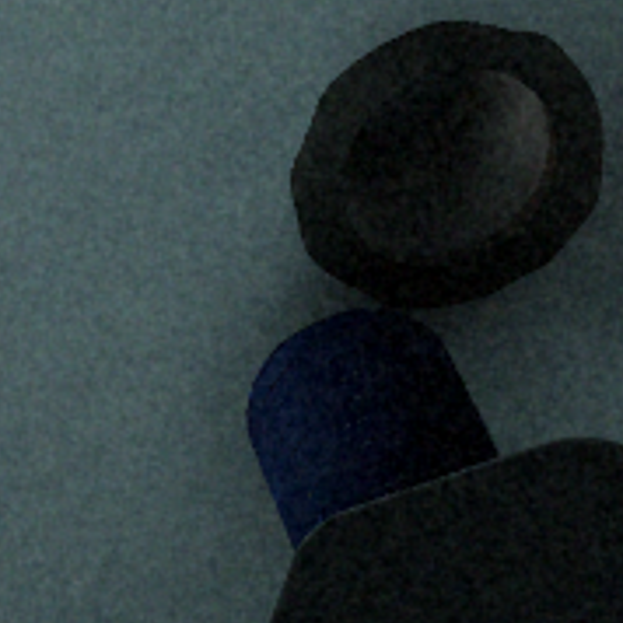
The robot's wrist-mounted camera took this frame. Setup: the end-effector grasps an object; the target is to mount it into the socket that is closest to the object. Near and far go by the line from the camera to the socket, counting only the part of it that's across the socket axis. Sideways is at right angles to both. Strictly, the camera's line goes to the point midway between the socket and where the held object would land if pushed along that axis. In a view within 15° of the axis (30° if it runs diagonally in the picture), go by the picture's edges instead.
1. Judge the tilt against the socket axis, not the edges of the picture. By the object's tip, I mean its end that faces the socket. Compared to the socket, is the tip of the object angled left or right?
Right.
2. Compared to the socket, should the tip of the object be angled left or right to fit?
Left.
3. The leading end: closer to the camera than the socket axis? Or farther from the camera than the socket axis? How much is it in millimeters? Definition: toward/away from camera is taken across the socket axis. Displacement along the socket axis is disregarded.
Farther, 3 mm
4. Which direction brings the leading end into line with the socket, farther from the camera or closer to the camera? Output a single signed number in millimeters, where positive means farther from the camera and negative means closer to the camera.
-3
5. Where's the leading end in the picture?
(347, 392)
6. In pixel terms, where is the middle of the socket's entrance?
(450, 169)
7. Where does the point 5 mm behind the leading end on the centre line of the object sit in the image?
(379, 467)
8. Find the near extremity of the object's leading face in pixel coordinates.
(298, 316)
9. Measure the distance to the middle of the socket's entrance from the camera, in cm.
10.9 cm
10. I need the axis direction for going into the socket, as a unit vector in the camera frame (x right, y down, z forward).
[-0.30, -0.50, 0.81]
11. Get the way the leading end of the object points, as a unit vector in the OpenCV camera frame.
[-0.25, -0.52, 0.82]
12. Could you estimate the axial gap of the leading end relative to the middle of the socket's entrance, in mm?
5 mm
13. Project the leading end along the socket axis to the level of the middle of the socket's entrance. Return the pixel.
(310, 323)
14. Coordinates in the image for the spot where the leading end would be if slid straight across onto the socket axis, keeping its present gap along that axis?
(493, 233)
